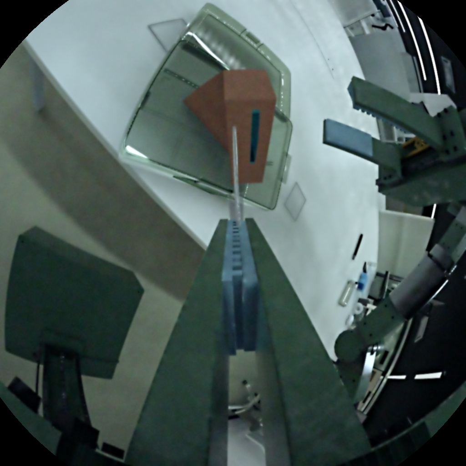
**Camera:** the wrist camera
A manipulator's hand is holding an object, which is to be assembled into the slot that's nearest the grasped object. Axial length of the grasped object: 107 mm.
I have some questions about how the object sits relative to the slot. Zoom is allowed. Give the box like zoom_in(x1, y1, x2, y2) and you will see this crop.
zoom_in(120, 70, 350, 300)
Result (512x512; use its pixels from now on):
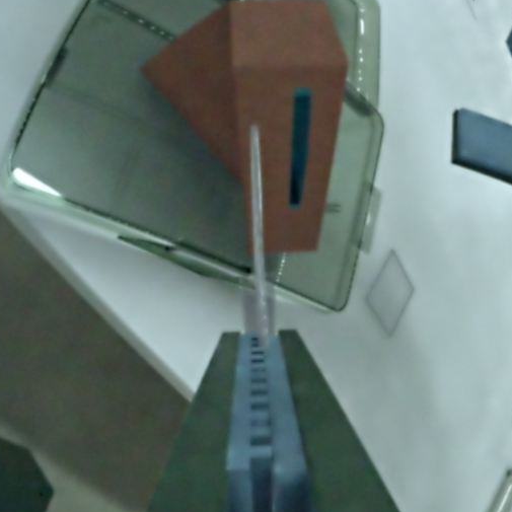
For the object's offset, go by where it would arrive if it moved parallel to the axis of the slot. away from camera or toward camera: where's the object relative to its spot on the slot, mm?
toward camera, 4.8 mm
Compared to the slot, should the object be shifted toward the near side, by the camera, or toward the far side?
Toward the far side, 4.8 mm.
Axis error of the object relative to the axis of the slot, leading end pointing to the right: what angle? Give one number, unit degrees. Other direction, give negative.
-1
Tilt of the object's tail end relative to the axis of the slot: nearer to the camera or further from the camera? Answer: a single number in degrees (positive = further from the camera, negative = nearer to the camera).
-10
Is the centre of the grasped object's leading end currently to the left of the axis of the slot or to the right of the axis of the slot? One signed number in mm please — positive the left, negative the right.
+14.4
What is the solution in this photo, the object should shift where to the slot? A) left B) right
B
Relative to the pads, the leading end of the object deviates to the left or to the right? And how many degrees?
left, 1°
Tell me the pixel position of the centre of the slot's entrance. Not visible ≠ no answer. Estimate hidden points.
[299, 156]
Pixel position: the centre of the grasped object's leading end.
[257, 194]
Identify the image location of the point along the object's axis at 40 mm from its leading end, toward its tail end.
[265, 301]
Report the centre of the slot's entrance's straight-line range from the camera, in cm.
15.1 cm
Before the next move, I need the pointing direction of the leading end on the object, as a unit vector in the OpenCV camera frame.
[-0.04, -0.89, 0.46]
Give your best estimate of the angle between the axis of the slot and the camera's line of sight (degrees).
46°
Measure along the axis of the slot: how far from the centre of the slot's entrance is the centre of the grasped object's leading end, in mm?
19.0 mm
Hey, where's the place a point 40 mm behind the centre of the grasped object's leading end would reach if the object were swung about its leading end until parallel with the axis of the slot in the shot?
[265, 315]
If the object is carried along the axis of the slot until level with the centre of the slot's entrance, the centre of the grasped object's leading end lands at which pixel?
[254, 151]
